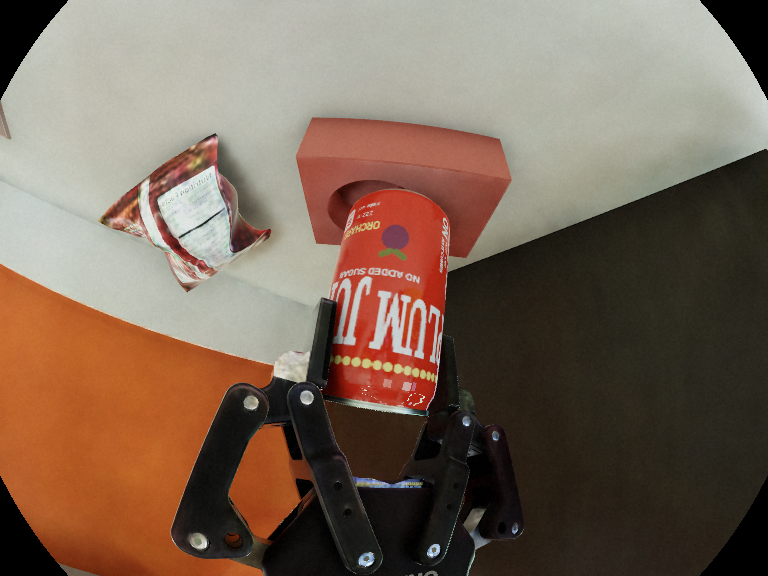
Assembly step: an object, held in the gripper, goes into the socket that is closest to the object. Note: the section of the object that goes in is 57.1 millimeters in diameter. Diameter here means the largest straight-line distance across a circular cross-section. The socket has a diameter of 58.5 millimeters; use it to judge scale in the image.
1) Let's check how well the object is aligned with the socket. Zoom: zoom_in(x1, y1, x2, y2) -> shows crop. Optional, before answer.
zoom_in(230, 90, 630, 490)
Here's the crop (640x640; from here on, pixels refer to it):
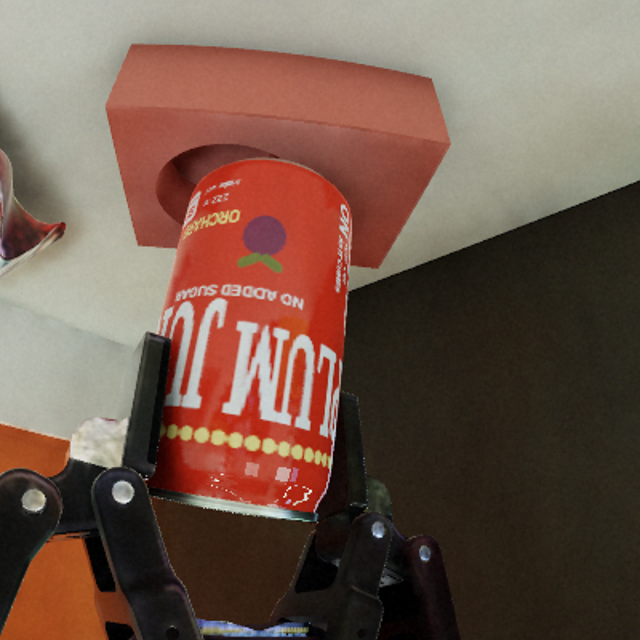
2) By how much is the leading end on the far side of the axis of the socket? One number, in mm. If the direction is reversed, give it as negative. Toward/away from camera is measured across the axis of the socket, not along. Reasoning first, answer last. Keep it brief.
Leading end at [272, 202], socket at [231, 197]
Gap along the axis ≈ 7.1 mm
Pushed straight in, it lands at [273, 187]
Its miss has a component of 14.2 px towards the camera
Scale that way ≈ 1.67 px/mm
Offset = 14.2 / 1.67 = 8.5 mm
Answer: -8.5
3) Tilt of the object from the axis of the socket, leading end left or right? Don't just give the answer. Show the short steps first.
Leading end at [272, 202]
50 mm back along its center line: [252, 331]
If it were straight, that would be at [265, 331]
The difference has a component of 13.0 px left
At about 3.24 px/mm, that's 13.0 / 3.24 = 4.0 mm
Its rear end leans asin(4.0 / 50) = 5° that way, so its leading end points right
Answer: Right
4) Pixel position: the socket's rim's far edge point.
[230, 239]
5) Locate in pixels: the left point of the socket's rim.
[155, 193]
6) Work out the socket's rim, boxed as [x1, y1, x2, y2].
[156, 144, 308, 239]
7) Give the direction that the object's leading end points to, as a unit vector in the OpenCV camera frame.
[0.15, -0.91, 0.39]
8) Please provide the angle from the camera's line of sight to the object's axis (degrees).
53
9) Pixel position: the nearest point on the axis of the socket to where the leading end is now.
[229, 212]
